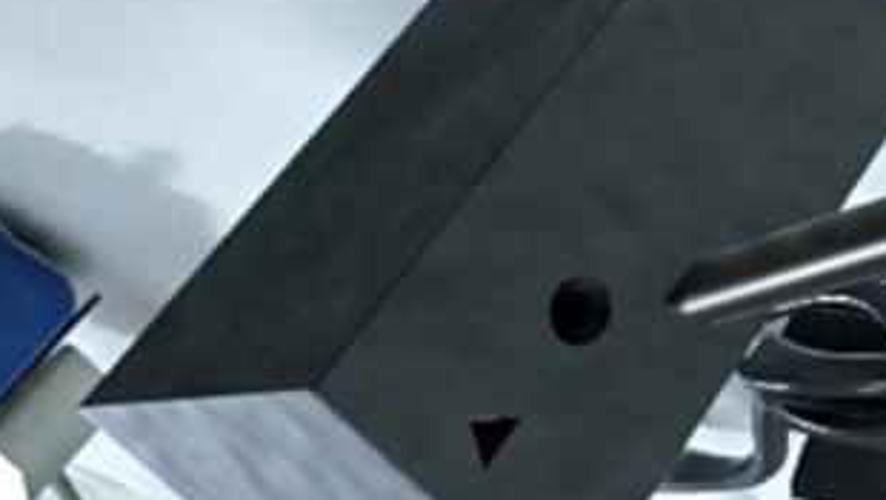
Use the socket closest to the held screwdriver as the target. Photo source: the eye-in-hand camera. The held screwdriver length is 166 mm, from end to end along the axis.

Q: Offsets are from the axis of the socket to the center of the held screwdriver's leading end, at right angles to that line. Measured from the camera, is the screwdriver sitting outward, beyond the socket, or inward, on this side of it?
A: Inward

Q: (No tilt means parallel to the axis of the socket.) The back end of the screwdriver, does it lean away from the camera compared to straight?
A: No

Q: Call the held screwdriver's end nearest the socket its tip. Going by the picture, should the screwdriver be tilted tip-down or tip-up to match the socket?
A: tip-up

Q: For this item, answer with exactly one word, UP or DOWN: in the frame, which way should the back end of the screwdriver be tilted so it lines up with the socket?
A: DOWN
